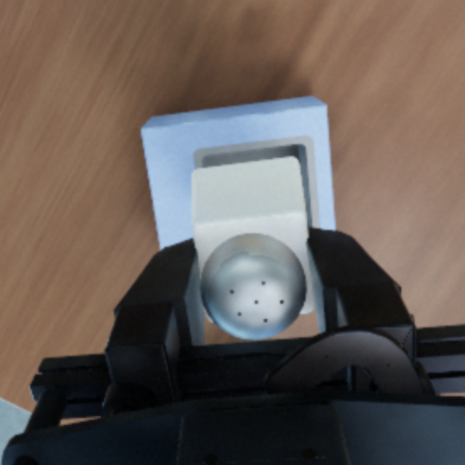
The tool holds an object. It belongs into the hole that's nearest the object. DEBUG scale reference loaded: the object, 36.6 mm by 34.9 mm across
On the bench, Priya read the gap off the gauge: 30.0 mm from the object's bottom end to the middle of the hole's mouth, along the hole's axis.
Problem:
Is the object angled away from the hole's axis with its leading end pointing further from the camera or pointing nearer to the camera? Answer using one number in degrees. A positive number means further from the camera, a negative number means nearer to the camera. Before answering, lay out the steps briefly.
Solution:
Leading end at (250, 210)
50 mm back along its center line: (254, 263)
If it were straight, that would be at (258, 264)
The difference has a component of 2.1 px nearer to the camera
At about 3.5 px/mm, that's 2.1 / 3.5 = 0.6 mm
Its back end leans asin(0.6 / 50) = 1° that way, so its leading end points further from the camera
Answer: 1
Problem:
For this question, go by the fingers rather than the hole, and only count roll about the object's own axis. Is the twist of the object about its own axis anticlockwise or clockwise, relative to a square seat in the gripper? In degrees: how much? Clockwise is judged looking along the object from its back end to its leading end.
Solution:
Anticlockwise, 1°
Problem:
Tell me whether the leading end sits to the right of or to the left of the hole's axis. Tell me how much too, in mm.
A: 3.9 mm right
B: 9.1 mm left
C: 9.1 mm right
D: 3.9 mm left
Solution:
D
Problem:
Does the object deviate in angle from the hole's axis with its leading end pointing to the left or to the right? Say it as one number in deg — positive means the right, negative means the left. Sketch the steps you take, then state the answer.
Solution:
Leading end at (250, 210)
50 mm back along its center line: (254, 263)
If it were straight, that would be at (258, 264)
The difference has a component of 3.2 px to the left
At about 3.77 px/mm, that's 3.2 / 3.77 = 0.8 mm
Its back end leans asin(0.8 / 50) = 1° that way, so its leading end points to the right
Answer: 1
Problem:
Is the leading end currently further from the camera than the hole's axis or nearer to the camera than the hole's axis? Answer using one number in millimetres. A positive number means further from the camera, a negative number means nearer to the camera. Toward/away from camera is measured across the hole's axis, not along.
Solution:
-4.4
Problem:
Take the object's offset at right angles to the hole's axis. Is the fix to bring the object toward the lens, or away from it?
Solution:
Away from the lens, 4.4 mm.
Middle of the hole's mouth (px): (258, 197)
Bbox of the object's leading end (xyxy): [191, 154, 307, 262]
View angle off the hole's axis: 16°
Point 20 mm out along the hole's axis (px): (261, 212)
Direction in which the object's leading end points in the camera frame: [0.06, -0.28, 0.96]
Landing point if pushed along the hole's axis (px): (246, 188)
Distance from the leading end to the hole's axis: 5.9 mm
